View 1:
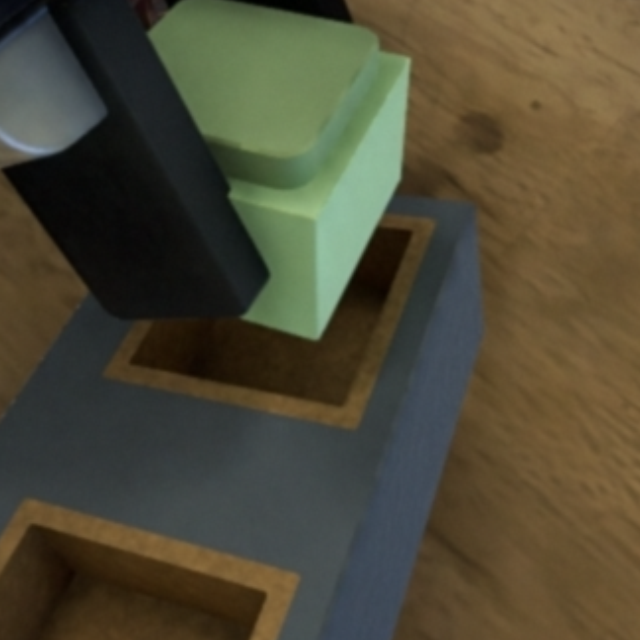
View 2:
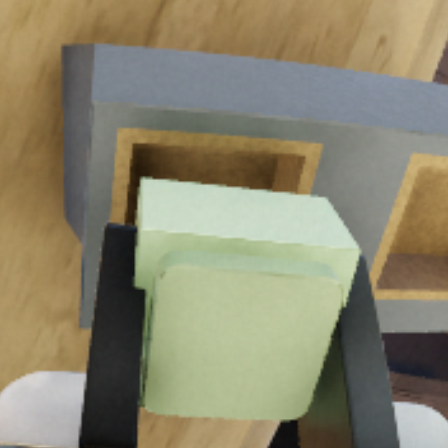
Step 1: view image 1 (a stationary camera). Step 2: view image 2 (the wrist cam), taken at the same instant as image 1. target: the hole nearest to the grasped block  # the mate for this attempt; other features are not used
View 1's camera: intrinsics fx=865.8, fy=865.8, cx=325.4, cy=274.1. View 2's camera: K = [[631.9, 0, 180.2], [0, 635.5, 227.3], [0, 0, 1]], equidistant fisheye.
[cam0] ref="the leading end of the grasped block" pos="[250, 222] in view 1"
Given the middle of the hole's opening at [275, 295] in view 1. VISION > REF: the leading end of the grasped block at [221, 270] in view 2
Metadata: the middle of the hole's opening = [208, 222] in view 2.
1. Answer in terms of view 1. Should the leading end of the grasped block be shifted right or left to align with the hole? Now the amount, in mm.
0 mm
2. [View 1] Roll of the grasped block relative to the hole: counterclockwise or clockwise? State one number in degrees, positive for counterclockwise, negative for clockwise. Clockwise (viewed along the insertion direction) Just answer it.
-1
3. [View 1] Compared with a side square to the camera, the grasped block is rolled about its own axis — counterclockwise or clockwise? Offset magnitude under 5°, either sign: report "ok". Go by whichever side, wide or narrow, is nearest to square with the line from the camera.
clockwise
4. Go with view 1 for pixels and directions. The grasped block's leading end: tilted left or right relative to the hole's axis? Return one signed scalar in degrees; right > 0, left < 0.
-10
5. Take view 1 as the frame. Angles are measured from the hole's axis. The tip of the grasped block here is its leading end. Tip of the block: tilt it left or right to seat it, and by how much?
Right by 10°
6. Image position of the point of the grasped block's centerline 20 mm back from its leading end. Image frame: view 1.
[239, 94]
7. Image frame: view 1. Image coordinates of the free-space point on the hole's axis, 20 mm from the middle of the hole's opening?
[241, 191]
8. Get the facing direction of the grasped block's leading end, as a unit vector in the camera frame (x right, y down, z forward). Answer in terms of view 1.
[0.00, 0.70, 0.72]
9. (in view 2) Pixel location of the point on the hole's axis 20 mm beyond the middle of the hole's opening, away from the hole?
[224, 290]
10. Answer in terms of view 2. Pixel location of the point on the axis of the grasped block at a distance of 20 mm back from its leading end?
[236, 337]
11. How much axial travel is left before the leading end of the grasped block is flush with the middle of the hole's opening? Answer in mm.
15 mm
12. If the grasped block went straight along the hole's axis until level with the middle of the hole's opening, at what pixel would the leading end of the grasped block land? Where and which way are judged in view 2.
[209, 222]
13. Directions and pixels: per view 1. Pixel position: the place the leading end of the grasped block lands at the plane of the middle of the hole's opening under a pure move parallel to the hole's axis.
[274, 296]
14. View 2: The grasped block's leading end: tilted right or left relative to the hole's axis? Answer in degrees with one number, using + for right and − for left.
0
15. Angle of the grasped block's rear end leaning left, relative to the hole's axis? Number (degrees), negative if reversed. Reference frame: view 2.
0
